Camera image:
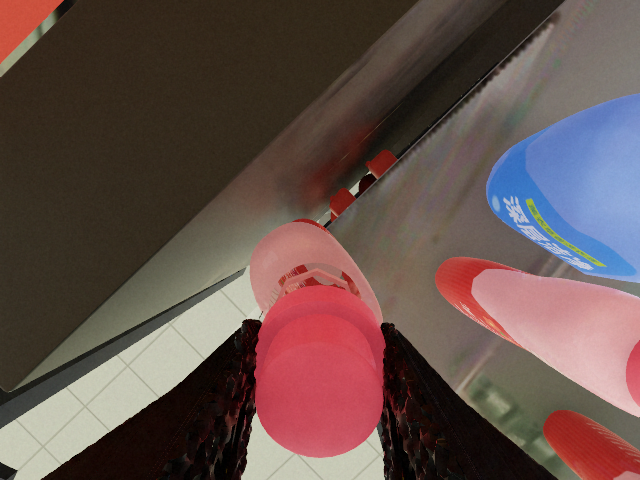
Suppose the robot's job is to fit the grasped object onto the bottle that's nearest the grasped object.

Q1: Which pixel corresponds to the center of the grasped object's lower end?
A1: (320, 345)

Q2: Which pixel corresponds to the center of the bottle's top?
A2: (315, 315)

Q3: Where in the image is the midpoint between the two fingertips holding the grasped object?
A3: (320, 339)

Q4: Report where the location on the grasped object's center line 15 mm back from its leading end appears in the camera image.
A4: (319, 373)

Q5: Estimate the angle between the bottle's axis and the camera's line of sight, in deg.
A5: 14°

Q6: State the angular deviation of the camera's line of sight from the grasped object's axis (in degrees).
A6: 26°

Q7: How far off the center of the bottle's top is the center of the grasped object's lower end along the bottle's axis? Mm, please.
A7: Unclear when looking along the axis: probably 8 to 22 mm. A look from the side would settle it.

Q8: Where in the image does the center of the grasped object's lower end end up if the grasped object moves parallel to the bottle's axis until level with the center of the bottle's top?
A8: (320, 327)

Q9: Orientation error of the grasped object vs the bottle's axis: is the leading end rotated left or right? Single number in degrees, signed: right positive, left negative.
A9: 0

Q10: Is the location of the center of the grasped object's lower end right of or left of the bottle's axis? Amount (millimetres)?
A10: right, 1.8 mm

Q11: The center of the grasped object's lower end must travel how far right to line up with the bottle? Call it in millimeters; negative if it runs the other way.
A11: -1.8

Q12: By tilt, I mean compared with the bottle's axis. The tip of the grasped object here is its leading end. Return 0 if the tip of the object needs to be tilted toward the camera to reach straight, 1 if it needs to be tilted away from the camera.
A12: 1

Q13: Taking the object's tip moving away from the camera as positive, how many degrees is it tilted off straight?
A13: -7°

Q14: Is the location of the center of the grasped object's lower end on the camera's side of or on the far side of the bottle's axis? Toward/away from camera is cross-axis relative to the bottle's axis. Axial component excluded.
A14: far side
